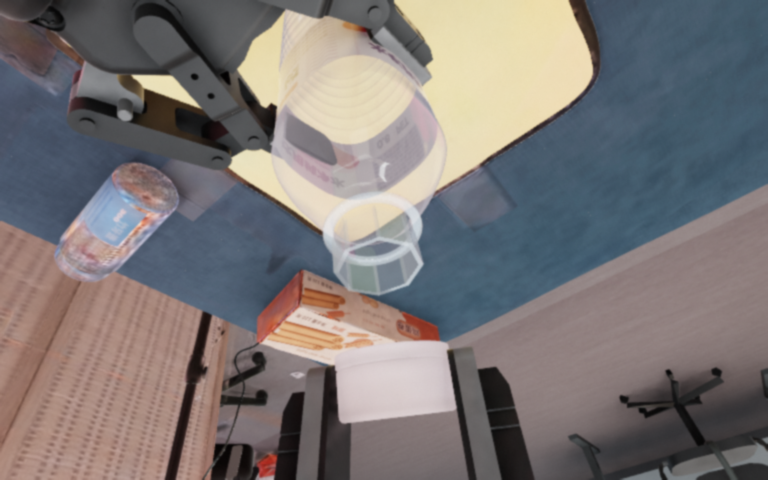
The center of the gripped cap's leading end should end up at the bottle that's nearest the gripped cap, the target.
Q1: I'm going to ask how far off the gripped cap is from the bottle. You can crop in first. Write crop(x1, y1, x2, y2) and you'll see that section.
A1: crop(260, 220, 520, 480)
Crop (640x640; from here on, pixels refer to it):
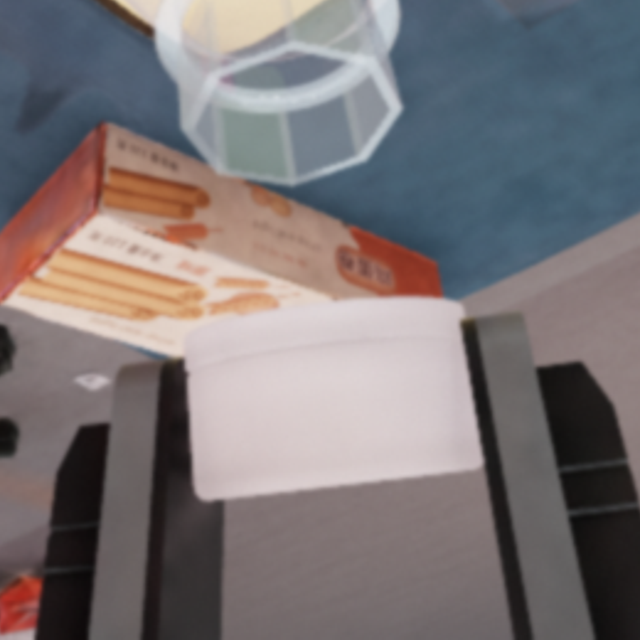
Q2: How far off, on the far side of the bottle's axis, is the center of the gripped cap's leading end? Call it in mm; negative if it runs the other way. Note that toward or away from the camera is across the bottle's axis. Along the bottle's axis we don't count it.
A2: +12.1
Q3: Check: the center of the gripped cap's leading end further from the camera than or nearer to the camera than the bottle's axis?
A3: Further
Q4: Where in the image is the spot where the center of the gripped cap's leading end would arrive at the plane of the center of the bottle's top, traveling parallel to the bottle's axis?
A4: [301, 179]
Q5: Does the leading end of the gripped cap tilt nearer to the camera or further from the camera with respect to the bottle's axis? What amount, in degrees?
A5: 21 deg nearer
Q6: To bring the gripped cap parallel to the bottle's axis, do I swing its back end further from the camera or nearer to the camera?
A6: Nearer
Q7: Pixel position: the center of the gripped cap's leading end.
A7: [323, 324]
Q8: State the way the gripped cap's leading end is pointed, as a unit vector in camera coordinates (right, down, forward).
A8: [-0.11, -0.91, 0.39]
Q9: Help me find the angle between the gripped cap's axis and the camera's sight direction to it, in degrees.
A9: 82
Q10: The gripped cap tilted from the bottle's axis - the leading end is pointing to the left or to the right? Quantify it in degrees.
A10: 2 deg right
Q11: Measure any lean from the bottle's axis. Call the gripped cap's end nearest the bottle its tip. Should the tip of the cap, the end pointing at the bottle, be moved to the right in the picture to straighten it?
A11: No
